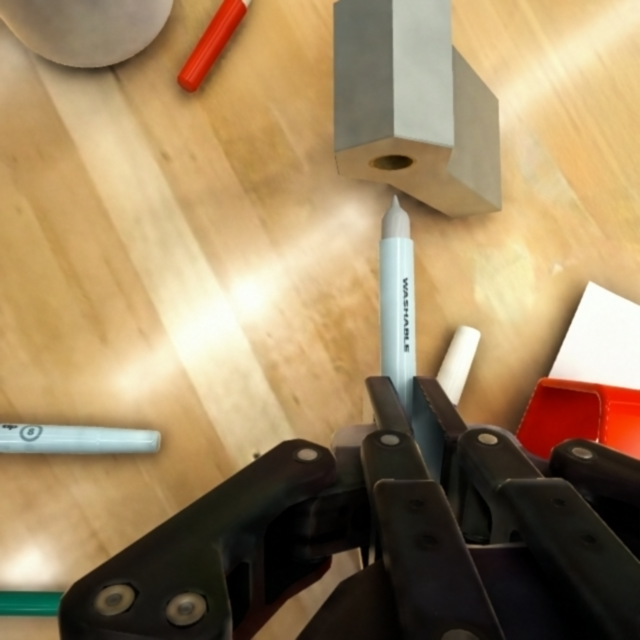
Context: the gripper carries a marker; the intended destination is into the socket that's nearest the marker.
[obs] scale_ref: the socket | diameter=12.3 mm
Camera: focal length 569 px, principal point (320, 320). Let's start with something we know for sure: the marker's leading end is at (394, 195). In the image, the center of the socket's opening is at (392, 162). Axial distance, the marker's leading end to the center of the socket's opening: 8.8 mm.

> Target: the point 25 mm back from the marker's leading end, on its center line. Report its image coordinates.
(395, 275)
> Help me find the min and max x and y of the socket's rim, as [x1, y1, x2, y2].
[372, 155, 413, 170]
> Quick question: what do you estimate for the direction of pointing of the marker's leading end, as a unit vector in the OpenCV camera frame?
[0.00, -0.99, 0.13]
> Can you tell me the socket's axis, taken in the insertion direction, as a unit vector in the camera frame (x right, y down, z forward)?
[0.00, -1.00, 0.09]
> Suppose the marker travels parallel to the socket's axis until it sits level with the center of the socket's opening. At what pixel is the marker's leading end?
(394, 167)
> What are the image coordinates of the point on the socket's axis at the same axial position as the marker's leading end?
(392, 191)
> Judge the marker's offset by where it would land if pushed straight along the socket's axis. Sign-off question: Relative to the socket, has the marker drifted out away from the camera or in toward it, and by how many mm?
Out away from the camera, 4.1 mm
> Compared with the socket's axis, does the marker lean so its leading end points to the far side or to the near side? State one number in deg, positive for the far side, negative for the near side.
2
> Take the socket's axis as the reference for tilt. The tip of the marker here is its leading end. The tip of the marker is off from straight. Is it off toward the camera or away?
away
